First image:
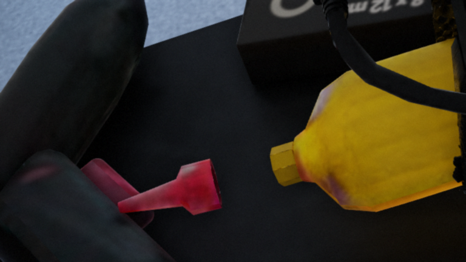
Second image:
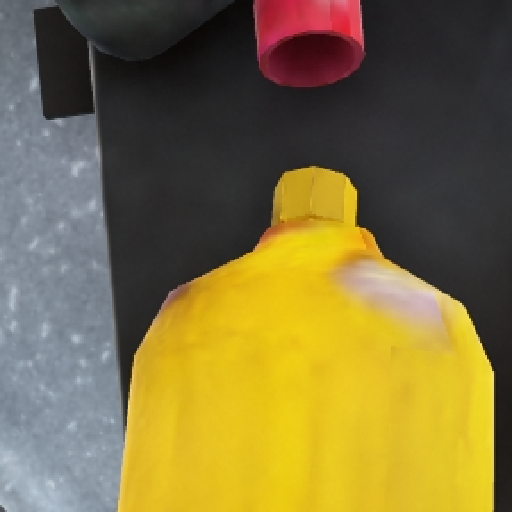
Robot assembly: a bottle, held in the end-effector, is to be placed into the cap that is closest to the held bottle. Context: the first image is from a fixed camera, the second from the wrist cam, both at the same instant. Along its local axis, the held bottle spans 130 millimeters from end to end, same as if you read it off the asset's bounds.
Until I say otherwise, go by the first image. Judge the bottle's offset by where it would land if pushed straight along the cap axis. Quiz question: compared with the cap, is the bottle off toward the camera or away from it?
Toward it

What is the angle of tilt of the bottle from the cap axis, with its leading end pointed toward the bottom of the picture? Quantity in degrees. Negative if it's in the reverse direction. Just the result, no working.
4

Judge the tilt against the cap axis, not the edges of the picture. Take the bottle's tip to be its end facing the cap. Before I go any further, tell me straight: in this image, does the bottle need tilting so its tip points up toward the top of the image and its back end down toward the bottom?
Yes

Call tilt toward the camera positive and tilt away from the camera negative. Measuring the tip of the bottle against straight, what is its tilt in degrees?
-15°

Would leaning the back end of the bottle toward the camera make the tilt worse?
Yes

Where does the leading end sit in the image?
[278, 167]

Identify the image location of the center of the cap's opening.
[215, 183]

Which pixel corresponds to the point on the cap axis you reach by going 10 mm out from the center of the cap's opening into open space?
[241, 177]

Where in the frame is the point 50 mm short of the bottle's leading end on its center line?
[402, 128]

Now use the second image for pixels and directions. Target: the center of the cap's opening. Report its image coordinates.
[311, 60]

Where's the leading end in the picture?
[315, 190]

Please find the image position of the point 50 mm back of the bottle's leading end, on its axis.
[296, 460]

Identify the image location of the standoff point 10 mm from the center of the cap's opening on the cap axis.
[314, 115]

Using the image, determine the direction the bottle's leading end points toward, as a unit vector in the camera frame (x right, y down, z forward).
[0.07, -0.98, 0.19]

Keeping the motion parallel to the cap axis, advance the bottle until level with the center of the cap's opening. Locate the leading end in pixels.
[307, 55]

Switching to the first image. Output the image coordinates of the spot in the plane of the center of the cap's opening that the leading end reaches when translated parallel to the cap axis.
[214, 181]
